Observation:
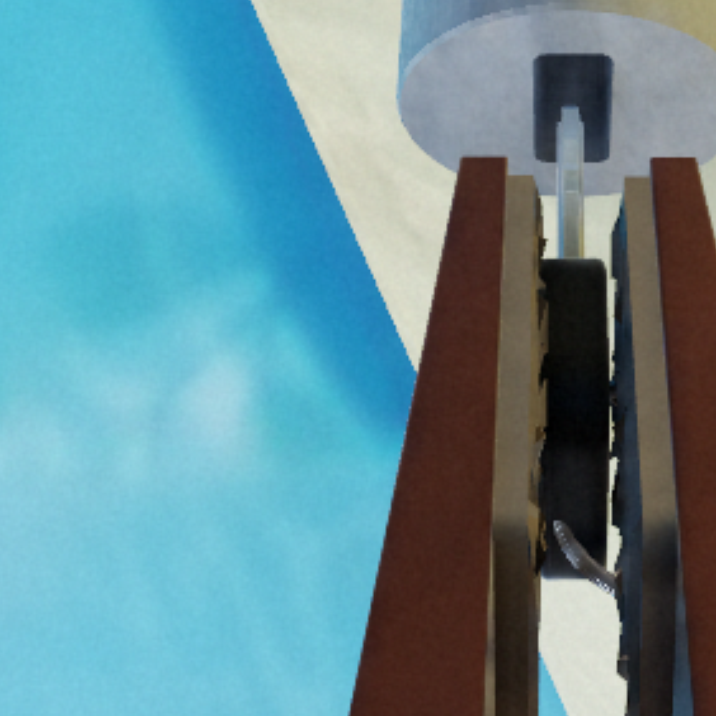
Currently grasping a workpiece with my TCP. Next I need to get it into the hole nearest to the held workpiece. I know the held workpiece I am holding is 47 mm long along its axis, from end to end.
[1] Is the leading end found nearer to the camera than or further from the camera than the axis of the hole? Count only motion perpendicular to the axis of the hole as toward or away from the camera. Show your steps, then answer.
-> Leading end at (570, 109), hole at (572, 110)
Gap along the axis ≈ 0.3 mm
Pushed straight in, it lands at (570, 106)
Its miss has a component of 3.9 px nearer to the camera
Scale that way ≈ 6.21 px/mm
Offset = 3.9 / 6.21 = 0.6 mm
So: nearer
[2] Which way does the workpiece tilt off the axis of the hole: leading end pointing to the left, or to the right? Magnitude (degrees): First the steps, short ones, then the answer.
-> Leading end at (570, 109)
30 mm back along its center line: (571, 365)
If it were straight, that would be at (570, 437)
The difference has a component of 1.4 px to the right
At about 13.17 px/mm, that's 1.4 / 13.17 = 0.1 mm
Its back end leans asin(0.1 / 30) = 0° that way
So: 0°
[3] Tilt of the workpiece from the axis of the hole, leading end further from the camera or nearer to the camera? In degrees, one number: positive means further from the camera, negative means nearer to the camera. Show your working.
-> If it were straight, the workpiece would be seen about 58° from end-on
It's seen about 39° from end-on
Its back end leans 58 - 39 = 19° nearer to the camera, so its leading end points further from the camera
So: 19
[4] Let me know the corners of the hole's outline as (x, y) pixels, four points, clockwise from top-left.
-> (532, 54), (613, 54), (609, 162), (534, 162)
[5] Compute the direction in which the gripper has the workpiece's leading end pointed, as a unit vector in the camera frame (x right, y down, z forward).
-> [-0.01, -0.55, 0.83]
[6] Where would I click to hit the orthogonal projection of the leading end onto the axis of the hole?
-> (572, 113)
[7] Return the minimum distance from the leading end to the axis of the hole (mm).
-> 0.7
